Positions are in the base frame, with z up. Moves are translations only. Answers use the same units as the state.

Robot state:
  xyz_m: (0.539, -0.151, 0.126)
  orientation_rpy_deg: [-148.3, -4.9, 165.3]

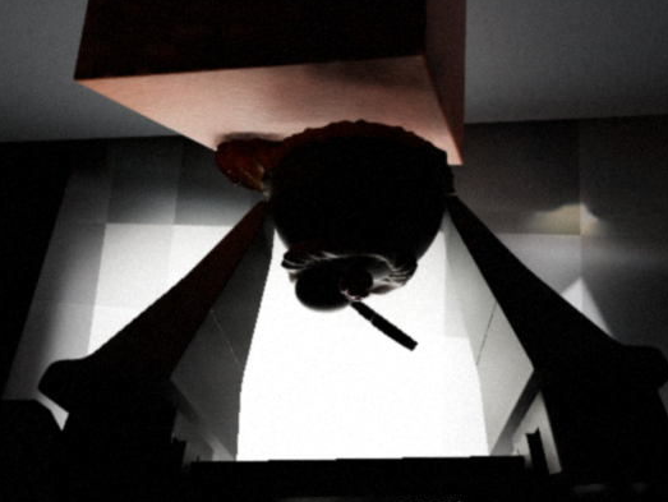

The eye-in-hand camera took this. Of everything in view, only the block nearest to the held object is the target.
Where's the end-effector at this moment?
(0.539, -0.151, 0.126)
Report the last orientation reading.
[-148.3, -4.9, 165.3]
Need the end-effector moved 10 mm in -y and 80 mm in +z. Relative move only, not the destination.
(0.000, -0.010, 0.080)
